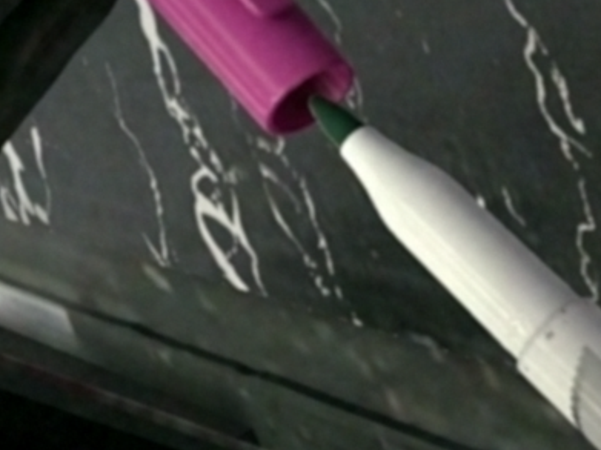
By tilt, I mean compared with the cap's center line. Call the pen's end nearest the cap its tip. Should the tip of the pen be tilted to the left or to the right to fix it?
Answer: The tip should be tilted to the right.

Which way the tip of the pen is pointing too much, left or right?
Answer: It points too much to the left.

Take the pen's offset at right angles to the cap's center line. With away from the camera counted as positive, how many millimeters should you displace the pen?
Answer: 1.0 mm

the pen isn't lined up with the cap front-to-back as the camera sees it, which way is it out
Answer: forward, toward the camera
